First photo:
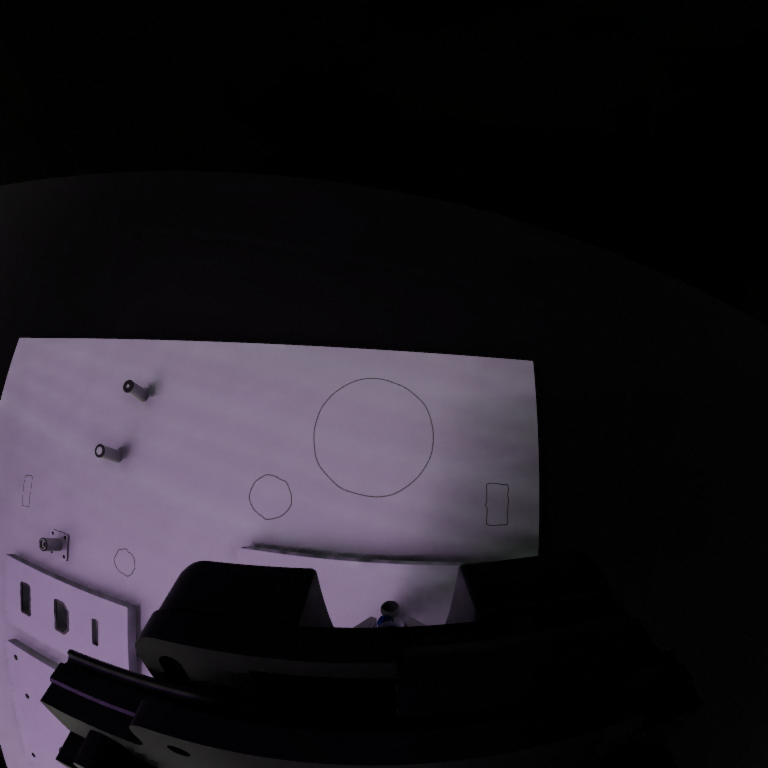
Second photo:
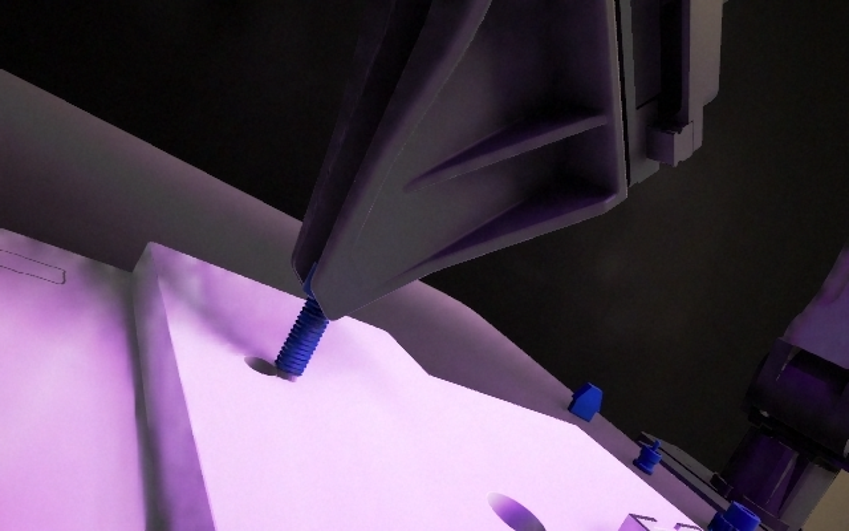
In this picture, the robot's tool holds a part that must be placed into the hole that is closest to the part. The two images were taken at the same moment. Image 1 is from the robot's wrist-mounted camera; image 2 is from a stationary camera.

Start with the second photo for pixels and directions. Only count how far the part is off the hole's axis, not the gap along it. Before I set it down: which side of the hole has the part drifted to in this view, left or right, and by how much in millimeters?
Right, 6.3 millimeters
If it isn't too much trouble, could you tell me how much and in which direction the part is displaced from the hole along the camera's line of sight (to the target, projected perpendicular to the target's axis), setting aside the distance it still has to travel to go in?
1.0 mm away from the camera
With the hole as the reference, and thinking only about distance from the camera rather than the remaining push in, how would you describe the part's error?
Further from the camera than the target
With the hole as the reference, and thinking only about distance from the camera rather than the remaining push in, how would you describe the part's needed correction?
Closer to the camera
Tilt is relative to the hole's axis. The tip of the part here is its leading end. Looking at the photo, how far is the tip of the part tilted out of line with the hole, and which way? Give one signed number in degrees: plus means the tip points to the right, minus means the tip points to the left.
1.8°
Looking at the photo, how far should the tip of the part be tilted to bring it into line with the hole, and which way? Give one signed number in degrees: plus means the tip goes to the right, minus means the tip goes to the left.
-1.8°
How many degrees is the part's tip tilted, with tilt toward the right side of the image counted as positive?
1.8°
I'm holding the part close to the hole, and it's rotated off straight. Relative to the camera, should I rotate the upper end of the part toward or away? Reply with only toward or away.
toward
